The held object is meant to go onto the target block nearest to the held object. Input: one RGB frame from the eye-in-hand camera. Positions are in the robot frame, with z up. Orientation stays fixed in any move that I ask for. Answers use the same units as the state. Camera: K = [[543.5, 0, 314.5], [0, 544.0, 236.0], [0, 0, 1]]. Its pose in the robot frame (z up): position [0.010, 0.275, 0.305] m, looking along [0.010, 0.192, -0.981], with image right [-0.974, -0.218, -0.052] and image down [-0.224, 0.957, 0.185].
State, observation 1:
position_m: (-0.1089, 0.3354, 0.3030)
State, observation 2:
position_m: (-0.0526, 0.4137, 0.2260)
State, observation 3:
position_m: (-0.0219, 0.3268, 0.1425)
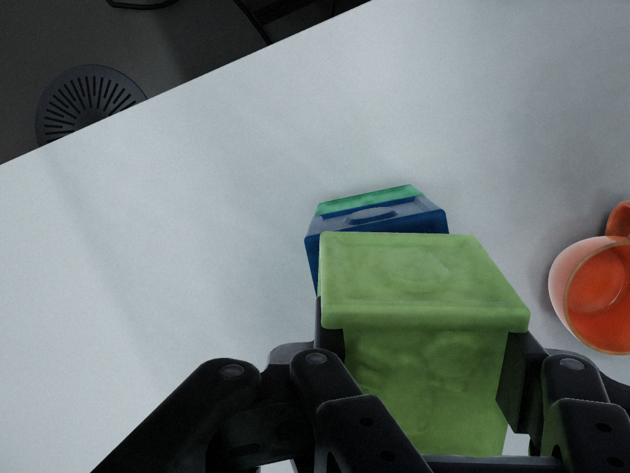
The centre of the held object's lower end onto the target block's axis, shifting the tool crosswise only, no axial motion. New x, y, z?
(-0.0210, 0.3270, 0.1425)
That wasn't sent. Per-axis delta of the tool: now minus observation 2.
(0.0307, -0.0869, -0.0835)
